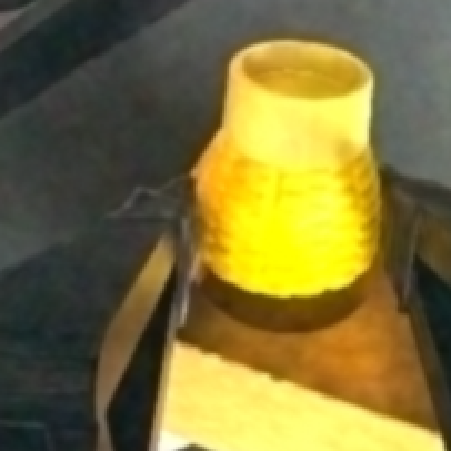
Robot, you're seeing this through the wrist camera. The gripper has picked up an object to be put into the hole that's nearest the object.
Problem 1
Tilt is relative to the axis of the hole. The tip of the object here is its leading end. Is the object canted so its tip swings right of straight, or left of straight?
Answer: Right

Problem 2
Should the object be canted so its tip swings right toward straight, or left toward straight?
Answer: Left

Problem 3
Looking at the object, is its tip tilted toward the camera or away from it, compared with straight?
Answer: toward
